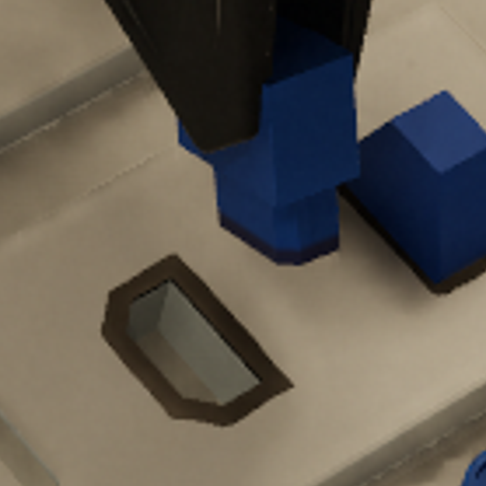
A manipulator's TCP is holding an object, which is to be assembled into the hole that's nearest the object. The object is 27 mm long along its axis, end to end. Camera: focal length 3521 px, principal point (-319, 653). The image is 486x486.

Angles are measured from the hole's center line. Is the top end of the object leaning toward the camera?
No
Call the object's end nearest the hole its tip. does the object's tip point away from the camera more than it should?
no
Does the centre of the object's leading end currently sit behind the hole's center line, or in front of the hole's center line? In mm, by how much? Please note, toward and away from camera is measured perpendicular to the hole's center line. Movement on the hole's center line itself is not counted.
behind, 11 mm
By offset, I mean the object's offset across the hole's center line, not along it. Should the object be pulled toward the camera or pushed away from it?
pulled
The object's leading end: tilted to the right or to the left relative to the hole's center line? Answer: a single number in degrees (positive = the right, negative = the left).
19
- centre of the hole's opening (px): (186, 346)
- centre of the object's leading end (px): (274, 234)
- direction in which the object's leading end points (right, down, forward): [0.17, 0.80, 0.58]
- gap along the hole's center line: 13 mm
